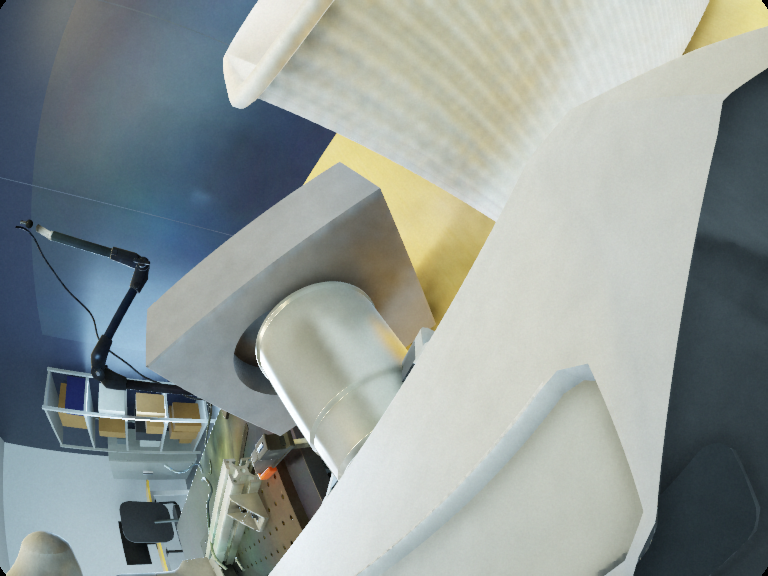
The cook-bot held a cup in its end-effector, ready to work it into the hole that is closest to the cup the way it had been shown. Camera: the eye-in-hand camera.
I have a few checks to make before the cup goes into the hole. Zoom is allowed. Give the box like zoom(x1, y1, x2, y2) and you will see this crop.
zoom(180, 120, 520, 460)
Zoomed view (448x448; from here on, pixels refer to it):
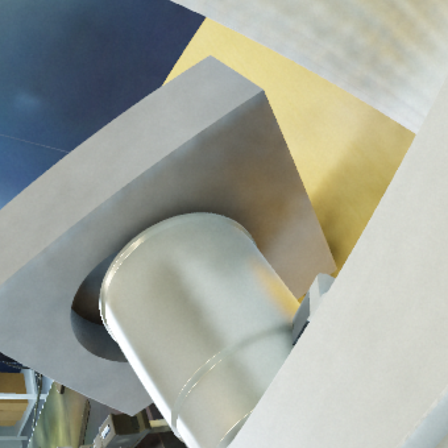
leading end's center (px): (183,289)
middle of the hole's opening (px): (156,305)
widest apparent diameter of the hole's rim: 174 px
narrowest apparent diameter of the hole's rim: 116 px
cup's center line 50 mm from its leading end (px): (250,386)
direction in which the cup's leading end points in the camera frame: [-0.53, -0.47, 0.71]
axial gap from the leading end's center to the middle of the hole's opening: 3.9 mm
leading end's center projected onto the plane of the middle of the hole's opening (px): (179,282)

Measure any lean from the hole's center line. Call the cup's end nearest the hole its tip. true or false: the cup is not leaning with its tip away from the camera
false

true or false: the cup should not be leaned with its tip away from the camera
true

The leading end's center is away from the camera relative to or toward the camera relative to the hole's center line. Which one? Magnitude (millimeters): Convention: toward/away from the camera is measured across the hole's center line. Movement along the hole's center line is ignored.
toward, 6.3 mm

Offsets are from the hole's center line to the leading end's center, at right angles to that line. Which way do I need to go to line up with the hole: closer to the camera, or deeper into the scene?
Deeper into the scene.

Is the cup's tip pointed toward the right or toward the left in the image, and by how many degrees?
Toward the left, 2.6°

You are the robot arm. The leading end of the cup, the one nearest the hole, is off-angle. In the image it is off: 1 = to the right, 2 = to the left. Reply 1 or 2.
2
